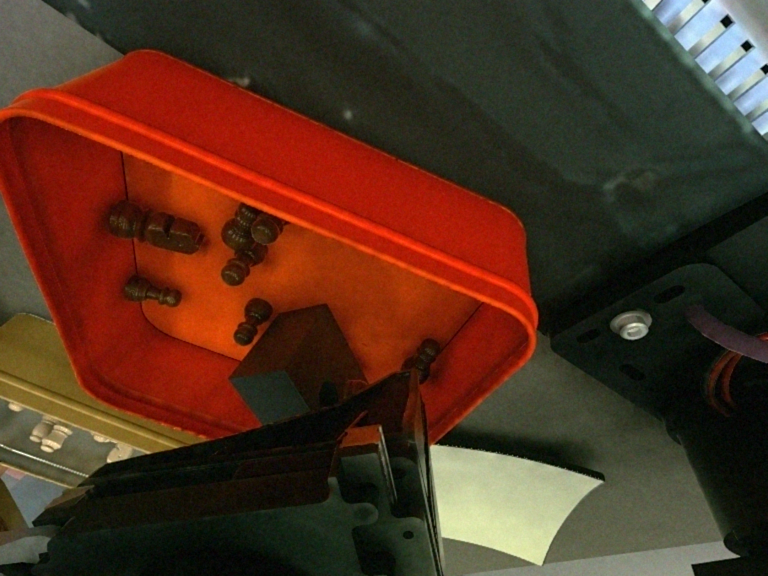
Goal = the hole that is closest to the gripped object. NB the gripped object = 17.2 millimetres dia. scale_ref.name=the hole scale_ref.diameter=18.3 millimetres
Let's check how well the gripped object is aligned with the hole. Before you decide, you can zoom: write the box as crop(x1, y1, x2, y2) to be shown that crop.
crop(300, 350, 400, 450)
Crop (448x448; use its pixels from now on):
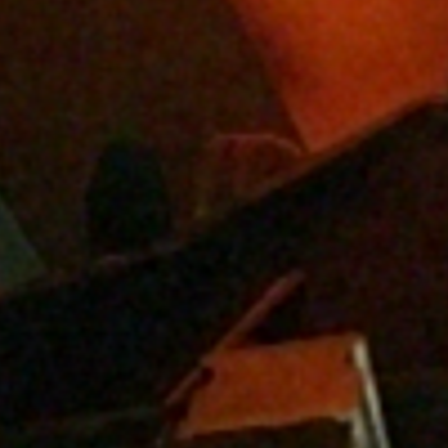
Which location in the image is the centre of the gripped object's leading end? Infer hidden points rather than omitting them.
(220, 214)
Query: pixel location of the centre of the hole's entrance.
(130, 218)
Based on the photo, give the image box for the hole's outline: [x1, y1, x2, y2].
[86, 138, 171, 301]
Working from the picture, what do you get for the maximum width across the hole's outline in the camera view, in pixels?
163
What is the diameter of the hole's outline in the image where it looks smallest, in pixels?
85
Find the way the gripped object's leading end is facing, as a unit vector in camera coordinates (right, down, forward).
[-0.95, 0.12, 0.29]
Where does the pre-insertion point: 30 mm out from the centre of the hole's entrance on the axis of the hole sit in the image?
(362, 194)
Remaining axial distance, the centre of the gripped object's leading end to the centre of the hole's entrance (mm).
12.1 mm
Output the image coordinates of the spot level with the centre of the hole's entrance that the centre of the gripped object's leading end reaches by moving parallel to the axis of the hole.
(129, 223)
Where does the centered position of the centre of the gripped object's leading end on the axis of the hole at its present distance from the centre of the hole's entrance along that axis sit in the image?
(221, 209)
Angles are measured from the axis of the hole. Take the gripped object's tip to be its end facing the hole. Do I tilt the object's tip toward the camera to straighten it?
No.
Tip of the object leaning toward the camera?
Yes
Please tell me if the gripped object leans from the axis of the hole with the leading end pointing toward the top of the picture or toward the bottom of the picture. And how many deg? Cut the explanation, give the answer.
3.1° up
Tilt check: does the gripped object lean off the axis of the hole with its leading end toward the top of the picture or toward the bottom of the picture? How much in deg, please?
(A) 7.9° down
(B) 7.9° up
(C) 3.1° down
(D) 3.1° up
D
